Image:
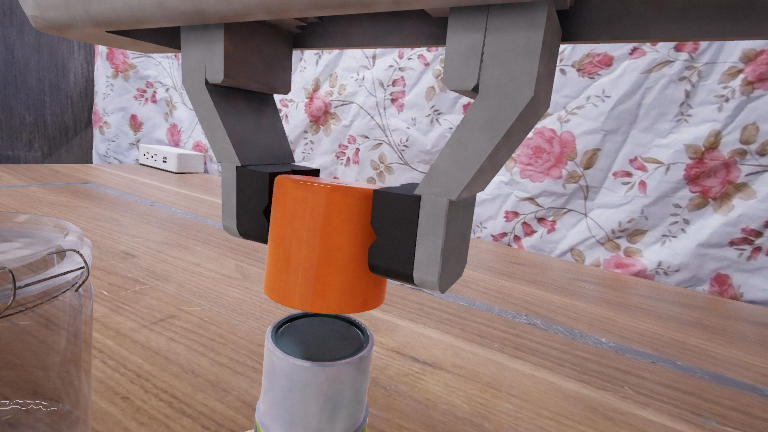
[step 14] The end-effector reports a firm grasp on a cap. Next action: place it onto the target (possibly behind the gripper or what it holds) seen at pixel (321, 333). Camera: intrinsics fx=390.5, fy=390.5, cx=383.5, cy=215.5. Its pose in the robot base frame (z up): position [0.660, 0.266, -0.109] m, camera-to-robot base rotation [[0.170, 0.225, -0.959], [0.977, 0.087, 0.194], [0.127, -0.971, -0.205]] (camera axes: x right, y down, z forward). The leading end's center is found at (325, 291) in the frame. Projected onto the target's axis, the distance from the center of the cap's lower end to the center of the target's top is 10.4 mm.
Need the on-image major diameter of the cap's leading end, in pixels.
122 px
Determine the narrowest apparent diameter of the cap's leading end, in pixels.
39 px
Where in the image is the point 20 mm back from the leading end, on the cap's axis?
(336, 202)
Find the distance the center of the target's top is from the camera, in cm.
9.4 cm
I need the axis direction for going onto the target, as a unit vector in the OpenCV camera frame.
[-0.13, 0.97, 0.21]
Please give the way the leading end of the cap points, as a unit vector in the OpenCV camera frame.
[-0.13, 0.98, 0.12]
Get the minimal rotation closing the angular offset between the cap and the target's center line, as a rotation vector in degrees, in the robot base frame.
[1, 5, 0]
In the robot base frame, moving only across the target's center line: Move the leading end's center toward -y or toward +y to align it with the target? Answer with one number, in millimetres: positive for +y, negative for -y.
0.1
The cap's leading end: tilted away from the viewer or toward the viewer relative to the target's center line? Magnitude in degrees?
toward, 5°
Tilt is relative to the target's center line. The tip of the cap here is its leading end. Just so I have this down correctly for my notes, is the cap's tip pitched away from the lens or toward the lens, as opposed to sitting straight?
Toward
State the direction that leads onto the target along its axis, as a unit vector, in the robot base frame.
[0.00, 0.00, -1.00]
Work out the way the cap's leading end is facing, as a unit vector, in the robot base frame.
[0.09, -0.02, -1.00]
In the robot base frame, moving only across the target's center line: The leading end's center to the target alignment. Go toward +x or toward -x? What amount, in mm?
-x, 0.1 mm
